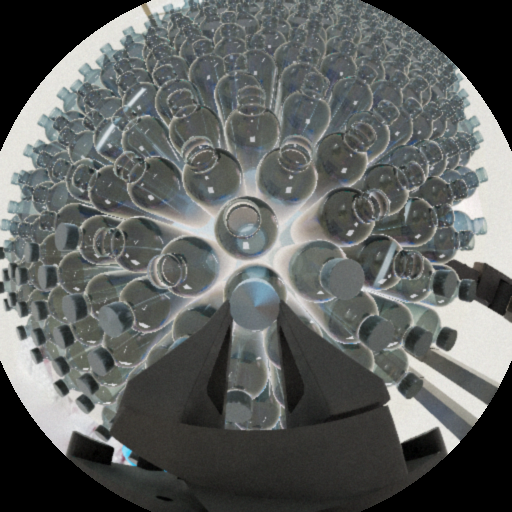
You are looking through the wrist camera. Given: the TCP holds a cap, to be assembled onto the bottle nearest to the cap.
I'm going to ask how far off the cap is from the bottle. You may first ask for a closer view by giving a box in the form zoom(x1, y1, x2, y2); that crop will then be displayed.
zoom(210, 260, 330, 380)
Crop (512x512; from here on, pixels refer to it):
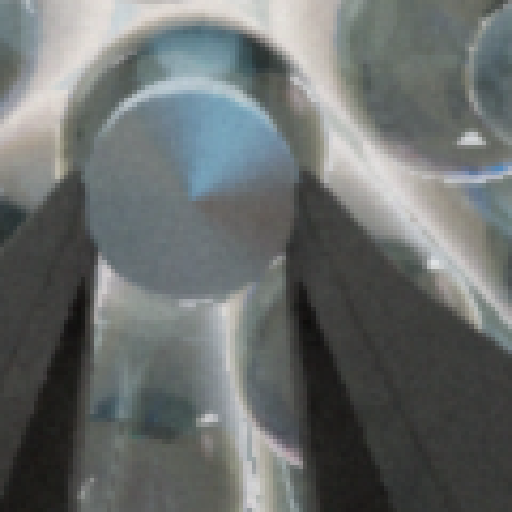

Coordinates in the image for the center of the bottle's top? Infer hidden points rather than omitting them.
(191, 236)

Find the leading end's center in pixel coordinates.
(190, 171)

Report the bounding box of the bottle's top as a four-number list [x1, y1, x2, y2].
[112, 161, 270, 307]

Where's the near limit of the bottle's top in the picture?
(193, 160)

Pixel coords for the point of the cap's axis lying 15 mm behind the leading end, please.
(190, 196)

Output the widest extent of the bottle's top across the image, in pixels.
158 px

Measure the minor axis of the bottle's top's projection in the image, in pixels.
146 px

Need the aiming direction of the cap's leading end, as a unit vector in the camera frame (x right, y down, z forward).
[-0.01, 0.01, 1.00]

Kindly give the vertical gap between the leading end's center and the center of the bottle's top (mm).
4.6 mm

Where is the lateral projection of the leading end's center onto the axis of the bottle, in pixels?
(190, 246)

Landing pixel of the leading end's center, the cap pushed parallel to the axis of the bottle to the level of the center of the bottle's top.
(190, 164)

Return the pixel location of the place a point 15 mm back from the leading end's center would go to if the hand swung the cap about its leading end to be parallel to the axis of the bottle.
(189, 199)

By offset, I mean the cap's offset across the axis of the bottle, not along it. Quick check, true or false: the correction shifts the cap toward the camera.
False
